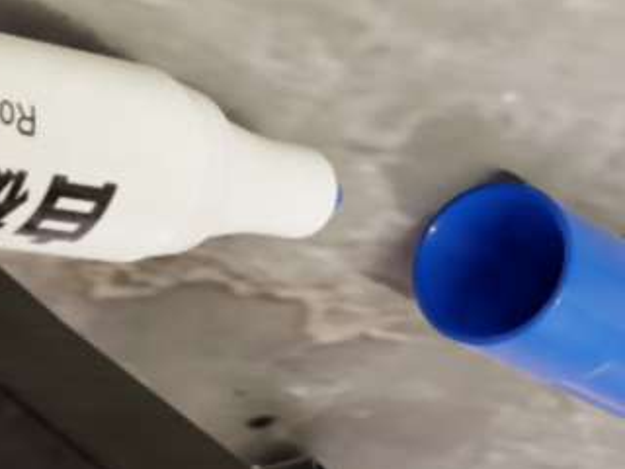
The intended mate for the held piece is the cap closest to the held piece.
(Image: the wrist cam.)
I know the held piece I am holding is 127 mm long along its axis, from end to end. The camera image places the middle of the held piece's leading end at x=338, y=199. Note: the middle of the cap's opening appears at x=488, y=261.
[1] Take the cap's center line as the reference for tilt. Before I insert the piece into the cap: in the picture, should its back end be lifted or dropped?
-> Lifted

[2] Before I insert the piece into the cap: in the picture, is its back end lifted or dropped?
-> Dropped

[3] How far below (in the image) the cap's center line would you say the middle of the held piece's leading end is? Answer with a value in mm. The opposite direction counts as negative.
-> 1

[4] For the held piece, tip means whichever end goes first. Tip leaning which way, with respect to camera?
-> Away from the camera.

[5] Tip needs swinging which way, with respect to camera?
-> Toward the camera.

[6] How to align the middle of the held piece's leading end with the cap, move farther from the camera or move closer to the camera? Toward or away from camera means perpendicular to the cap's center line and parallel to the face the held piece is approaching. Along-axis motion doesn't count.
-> farther

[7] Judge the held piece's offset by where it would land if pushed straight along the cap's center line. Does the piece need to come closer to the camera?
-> No.

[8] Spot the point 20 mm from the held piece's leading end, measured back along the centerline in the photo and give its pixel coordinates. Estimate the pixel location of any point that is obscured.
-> x=161, y=169

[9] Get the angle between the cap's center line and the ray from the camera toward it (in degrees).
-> 37.7

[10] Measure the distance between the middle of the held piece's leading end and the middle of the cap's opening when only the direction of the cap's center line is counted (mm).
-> 20

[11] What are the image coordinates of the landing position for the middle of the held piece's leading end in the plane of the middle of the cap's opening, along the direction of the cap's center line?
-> x=498, y=281

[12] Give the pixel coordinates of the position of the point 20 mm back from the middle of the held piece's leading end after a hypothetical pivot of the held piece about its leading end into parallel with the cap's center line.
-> x=157, y=106
